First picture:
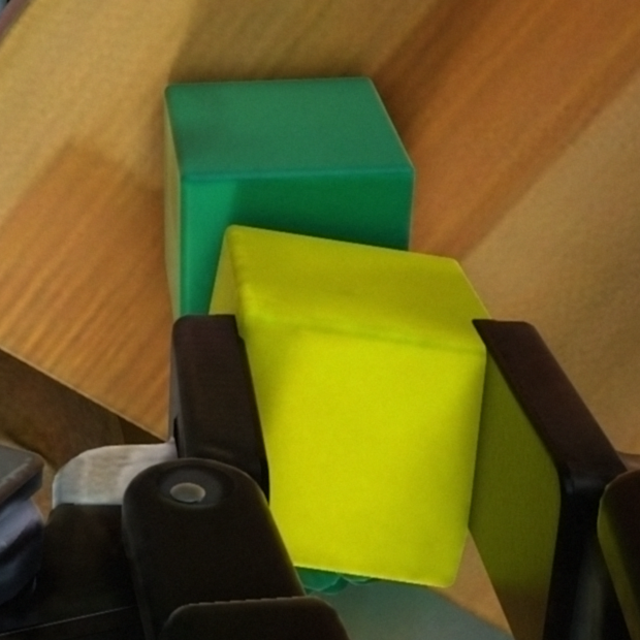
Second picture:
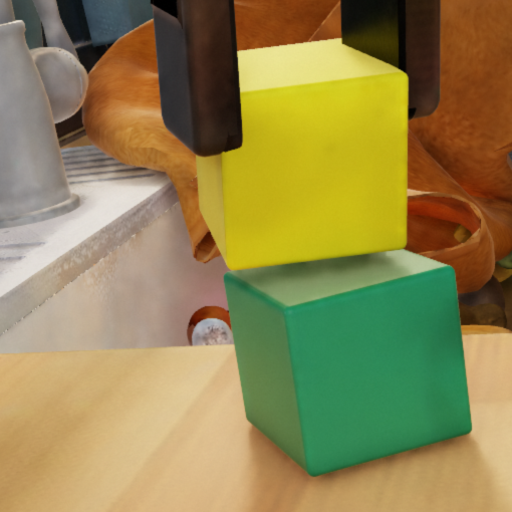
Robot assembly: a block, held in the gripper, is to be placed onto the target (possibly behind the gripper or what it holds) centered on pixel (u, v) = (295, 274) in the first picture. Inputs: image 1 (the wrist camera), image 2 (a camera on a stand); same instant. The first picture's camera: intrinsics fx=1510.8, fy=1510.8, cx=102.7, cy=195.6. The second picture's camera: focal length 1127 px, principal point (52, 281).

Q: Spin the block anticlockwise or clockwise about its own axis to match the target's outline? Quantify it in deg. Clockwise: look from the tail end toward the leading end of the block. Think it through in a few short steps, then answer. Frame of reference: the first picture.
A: Across its leading end, its midline runs from (204, 329) to (432, 364)
Matched to the target, that would run from (202, 349) to (435, 344)
So it's rolled about 11° clockwise
Answer: anticlockwise, 11 degrees
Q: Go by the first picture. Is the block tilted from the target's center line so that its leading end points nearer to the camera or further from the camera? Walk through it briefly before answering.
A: Leading end at (318, 346)
20 mm back along its center line: (341, 418)
If it were straight, that would be at (347, 444)
The difference has a component of 24.5 px nearer to the camera
At about 7.02 px/mm, that's 24.5 / 7.02 = 3.5 mm
Its tail end leans asin(3.5 / 20) = 10° that way, so its leading end points further from the camera
Answer: further
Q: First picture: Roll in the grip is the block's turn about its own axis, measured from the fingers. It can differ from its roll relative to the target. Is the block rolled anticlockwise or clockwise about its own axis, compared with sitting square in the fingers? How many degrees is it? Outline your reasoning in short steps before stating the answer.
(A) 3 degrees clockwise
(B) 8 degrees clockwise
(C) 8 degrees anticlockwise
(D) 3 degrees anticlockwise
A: Across its leading end, its midline runs from (204, 329) to (432, 364)
Square in the fingers, that would run from (202, 343) to (434, 349)
So it's rolled about 8° clockwise
Answer: B
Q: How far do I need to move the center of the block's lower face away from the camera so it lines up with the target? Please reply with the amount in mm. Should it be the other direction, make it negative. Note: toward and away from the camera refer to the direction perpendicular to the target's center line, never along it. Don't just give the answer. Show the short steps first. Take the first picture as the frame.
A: The first picture: leading end at (318, 346), target at (295, 274)
The second picture: leading end at (296, 230), target at (331, 268)
Let g be the gap along the axis, d the offset away from the first picture's camera, and s the offset to the right in the first picture
s ≈ 0.2 mm
In the first picture it looks 9.5 mm out along the axis: 0.53 g + 0.85 d = 9.5
In the second picture it looks 7.4 mm out along the axis: 0.96 g + 0.21 d - 0.17 s = 7.4
Solving: g = 6.1 mm, d = 7.4 mm
Answer: -7.4
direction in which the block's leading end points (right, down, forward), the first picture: [0.01, -0.31, 0.95]
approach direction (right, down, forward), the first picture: [-0.04, -0.47, 0.88]
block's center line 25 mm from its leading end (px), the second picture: (291, 89)
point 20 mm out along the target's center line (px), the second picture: (315, 152)
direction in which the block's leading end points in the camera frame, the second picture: [0.12, 0.91, 0.40]
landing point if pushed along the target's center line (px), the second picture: (301, 263)
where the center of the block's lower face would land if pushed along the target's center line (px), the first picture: (311, 320)
